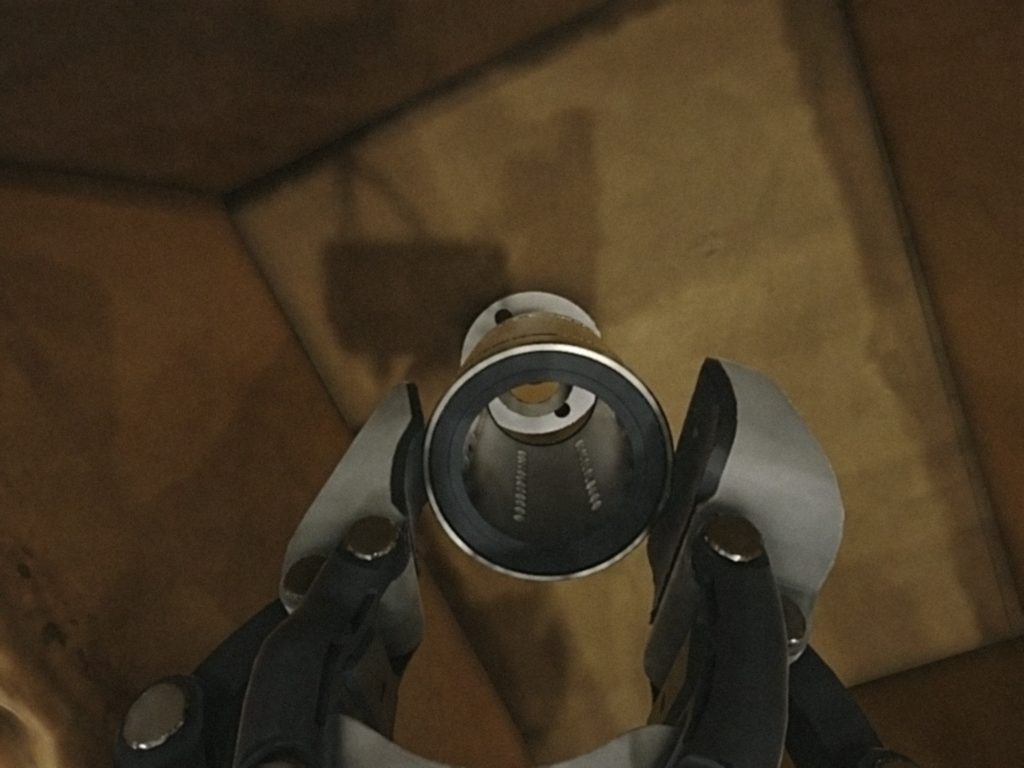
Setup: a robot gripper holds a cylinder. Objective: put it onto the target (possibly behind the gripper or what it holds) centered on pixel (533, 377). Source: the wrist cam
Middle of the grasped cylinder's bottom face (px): (540, 391)
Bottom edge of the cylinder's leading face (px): (539, 466)
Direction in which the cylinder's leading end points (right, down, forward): [0.03, -0.21, 0.98]
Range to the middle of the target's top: 19.2 cm
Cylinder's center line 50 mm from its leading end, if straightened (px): (542, 447)
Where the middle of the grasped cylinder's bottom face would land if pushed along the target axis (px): (540, 382)
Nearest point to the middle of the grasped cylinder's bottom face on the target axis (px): (532, 386)
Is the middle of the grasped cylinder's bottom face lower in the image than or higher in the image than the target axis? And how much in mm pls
Lower, 2 mm
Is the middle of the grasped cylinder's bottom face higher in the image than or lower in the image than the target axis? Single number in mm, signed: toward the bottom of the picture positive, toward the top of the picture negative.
2
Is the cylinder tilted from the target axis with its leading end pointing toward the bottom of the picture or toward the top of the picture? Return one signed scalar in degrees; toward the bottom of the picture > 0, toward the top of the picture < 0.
3
